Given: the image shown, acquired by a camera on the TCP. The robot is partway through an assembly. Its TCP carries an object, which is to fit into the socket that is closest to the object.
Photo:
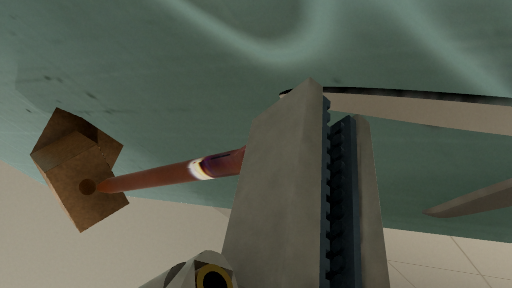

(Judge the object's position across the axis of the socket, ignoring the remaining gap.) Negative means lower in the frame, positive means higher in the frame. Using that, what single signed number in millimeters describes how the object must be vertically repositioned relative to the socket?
-1.0 mm
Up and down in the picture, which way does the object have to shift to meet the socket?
Down
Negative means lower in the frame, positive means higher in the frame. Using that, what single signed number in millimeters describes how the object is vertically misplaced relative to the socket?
+1.0 mm
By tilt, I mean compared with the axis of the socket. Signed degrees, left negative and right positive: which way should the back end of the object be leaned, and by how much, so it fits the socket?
-6°
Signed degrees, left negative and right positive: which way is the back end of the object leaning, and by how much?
+6°
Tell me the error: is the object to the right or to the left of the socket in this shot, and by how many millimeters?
To the right, 4.0 millimeters
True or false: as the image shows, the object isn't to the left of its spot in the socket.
True
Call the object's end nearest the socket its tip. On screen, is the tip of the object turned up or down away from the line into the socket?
down
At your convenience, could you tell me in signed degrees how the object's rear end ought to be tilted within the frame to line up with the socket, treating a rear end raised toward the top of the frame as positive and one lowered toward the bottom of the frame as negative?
-15°
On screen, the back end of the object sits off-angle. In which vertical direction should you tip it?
Down
